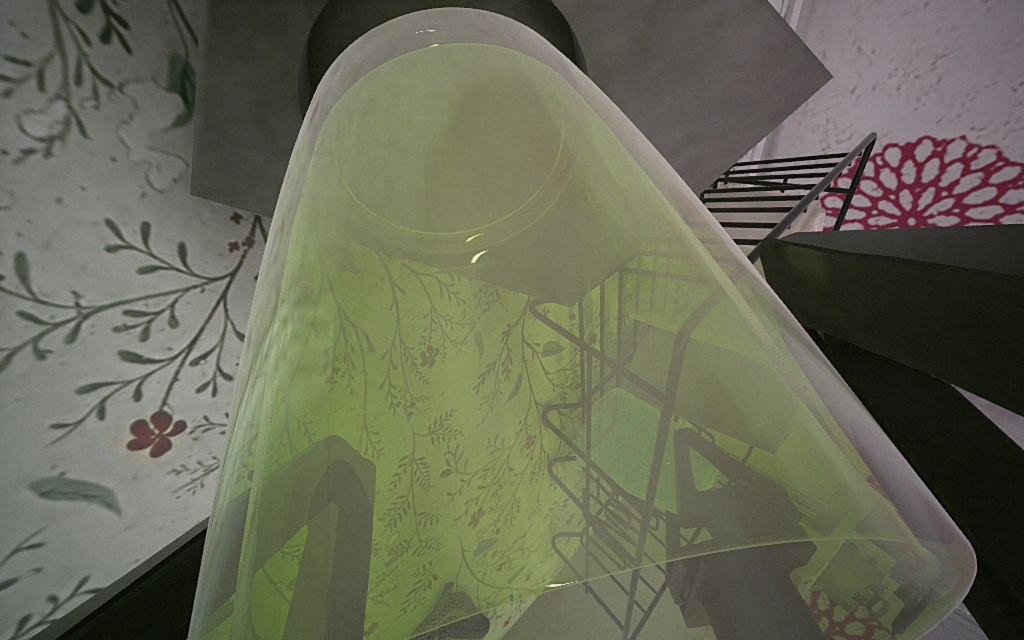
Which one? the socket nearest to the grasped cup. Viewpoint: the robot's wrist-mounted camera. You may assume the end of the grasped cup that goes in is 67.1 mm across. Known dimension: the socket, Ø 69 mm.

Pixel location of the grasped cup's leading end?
[454, 154]
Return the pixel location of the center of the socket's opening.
[452, 130]
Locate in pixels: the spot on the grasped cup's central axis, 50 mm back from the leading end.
[501, 343]
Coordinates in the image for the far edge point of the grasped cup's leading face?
[462, 239]
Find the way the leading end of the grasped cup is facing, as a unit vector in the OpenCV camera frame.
[-0.23, -0.85, 0.46]
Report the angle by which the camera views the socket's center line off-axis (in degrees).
31°
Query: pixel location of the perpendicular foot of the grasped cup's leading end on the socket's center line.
[455, 156]
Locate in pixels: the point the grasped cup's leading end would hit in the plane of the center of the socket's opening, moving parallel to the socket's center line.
[451, 128]
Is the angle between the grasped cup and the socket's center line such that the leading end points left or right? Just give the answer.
Left
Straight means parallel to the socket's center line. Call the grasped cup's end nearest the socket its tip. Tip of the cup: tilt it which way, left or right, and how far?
6° to the right
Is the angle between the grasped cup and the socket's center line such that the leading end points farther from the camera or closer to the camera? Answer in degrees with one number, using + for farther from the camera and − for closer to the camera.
-5
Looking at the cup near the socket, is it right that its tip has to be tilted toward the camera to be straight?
No
